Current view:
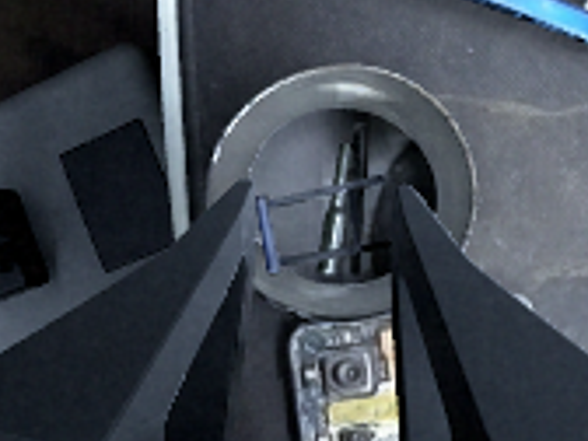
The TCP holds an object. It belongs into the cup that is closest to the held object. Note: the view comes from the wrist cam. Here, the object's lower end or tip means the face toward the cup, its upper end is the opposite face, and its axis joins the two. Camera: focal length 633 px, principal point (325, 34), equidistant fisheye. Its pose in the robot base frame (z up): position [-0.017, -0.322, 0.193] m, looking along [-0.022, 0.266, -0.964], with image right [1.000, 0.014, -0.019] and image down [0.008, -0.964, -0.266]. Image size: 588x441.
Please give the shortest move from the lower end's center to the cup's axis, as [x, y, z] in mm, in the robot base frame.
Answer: [2.9, 6.3, 0.0]
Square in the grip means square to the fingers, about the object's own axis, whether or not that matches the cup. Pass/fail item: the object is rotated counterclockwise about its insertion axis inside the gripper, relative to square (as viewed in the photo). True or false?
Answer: True
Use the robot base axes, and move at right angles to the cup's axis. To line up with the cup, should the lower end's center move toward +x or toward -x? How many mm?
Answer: +x, 2.9 mm
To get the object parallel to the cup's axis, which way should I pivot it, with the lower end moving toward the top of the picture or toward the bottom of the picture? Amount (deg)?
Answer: Can't tell exactly from this view: somewhere between 61 degrees up and 5 degrees down. I'd look again from closer, or from another side.
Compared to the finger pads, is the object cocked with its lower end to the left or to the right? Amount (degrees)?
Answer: Can't tell exactly from this view: probably between 15 degrees left and 48 degrees right. I'd look again from closer, or from another side.
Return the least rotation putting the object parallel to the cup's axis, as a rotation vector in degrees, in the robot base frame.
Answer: [13, 0, 0]
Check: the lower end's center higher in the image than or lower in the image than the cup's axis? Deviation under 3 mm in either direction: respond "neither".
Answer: Lower
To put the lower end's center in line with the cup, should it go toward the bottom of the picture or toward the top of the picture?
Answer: Up
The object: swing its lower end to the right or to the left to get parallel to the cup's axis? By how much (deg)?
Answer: Hard to tell from this view: somewhere between 45 degrees left and 21 degrees right. I'd look again from closer, or from another side.
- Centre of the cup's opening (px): (340, 194)
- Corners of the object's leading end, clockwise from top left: (255, 199), (381, 175), (399, 249), (268, 275)
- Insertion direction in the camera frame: [0.02, 0.27, 0.96]
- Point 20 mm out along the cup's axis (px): (341, 192)
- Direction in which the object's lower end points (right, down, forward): [0.01, 0.47, 0.88]
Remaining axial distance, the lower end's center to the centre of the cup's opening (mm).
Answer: Can't tell exactly when looking along the axis: about 0 to 12 mm. A side view would settle it.
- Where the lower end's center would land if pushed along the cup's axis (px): (326, 224)
